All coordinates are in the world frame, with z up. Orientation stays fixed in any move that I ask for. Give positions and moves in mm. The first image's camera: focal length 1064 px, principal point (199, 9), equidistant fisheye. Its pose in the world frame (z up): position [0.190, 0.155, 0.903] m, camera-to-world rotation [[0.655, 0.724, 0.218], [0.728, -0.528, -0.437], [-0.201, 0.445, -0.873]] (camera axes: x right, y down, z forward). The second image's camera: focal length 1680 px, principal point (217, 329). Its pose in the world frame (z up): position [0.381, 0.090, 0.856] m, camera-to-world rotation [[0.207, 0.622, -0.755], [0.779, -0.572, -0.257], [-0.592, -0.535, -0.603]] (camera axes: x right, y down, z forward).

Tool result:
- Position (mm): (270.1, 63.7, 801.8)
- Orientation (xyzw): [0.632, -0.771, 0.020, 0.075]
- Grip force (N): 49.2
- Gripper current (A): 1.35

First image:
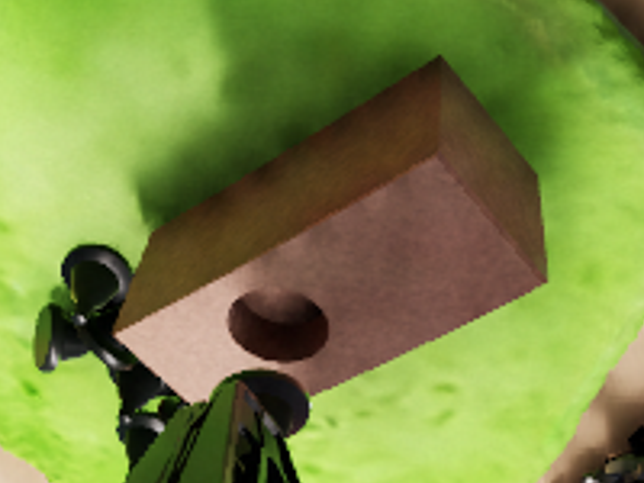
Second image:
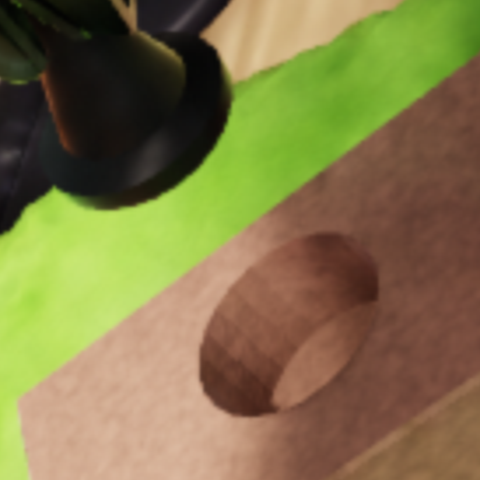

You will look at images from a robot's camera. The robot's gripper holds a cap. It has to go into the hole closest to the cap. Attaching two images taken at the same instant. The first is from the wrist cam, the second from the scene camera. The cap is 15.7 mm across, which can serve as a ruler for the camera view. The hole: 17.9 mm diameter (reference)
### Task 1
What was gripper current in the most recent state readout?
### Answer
1.35 A
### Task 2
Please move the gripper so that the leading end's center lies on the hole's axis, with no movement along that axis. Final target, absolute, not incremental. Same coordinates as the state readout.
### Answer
(272.8, 61.3, 801.8)
